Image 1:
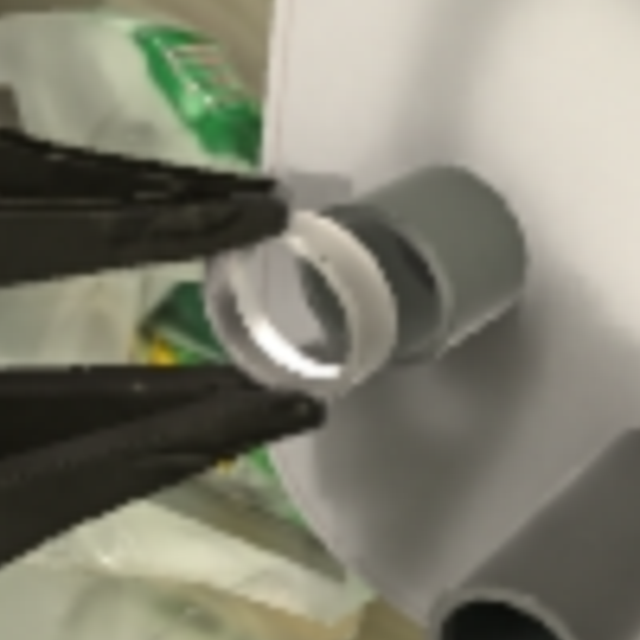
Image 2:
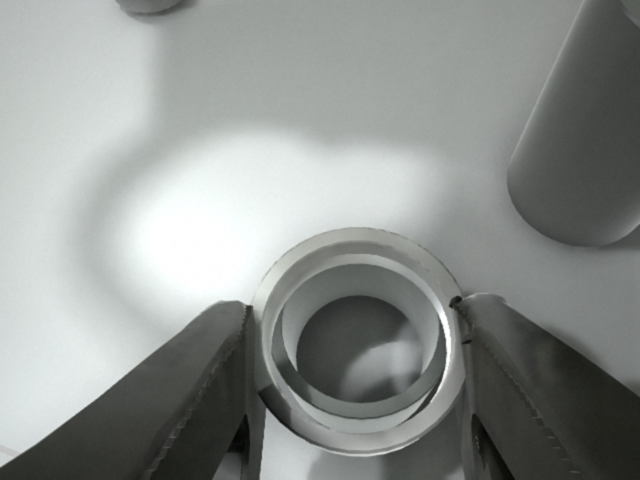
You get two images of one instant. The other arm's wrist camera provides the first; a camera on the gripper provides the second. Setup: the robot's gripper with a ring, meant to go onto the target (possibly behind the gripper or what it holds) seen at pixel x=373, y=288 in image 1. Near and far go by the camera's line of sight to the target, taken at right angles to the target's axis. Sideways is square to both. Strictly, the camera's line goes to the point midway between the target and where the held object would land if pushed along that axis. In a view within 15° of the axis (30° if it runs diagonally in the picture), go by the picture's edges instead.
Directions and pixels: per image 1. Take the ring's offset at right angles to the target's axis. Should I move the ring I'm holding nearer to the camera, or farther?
I should move it nearer.
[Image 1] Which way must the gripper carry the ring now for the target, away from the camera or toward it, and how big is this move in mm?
Toward the camera, 4.0 mm.
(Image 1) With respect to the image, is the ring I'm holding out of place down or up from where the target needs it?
up
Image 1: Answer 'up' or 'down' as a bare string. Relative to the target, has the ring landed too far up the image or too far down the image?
up
